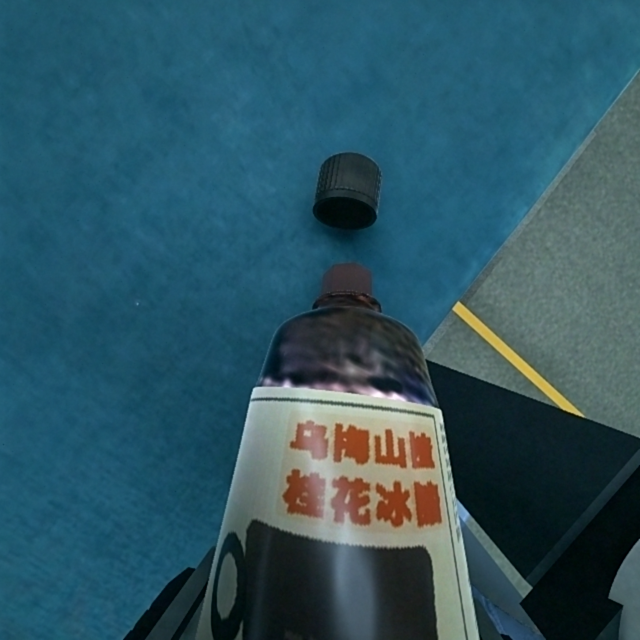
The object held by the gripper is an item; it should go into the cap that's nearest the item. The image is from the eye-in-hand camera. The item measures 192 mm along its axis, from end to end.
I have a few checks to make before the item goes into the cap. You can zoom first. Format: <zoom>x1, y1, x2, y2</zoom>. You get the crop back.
<zoom>200, 180, 540, 520</zoom>
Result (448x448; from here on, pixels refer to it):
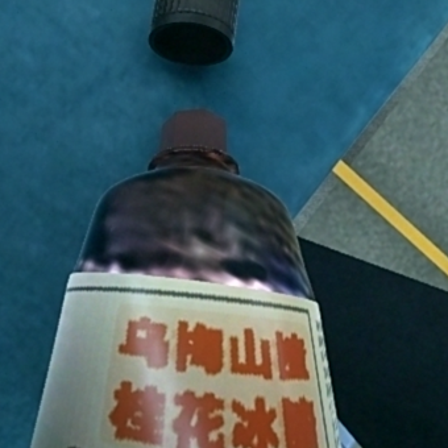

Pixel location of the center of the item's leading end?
(194, 131)

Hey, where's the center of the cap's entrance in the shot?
(190, 47)

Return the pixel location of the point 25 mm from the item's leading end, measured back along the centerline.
(192, 189)

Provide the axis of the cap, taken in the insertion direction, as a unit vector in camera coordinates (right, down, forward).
[0.15, -0.99, 0.00]

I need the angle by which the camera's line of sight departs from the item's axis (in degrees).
51

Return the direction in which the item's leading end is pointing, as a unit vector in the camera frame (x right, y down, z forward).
[0.09, -0.88, 0.46]

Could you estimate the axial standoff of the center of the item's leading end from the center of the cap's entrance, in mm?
29.1

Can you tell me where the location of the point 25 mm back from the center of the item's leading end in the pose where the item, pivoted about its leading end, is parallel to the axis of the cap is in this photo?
(184, 196)

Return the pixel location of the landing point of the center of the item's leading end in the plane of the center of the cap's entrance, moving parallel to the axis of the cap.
(205, 55)

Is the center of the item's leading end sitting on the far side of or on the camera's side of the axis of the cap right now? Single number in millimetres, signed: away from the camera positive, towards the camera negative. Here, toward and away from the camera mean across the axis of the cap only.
4.8

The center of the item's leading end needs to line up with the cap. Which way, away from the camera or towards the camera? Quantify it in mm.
4.8 mm towards

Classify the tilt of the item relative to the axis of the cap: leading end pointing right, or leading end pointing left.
left

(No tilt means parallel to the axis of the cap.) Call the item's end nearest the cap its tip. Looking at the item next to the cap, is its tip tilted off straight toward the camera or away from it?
Its tip is tilted off away from the camera.

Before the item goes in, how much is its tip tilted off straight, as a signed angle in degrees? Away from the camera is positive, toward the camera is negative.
+27°
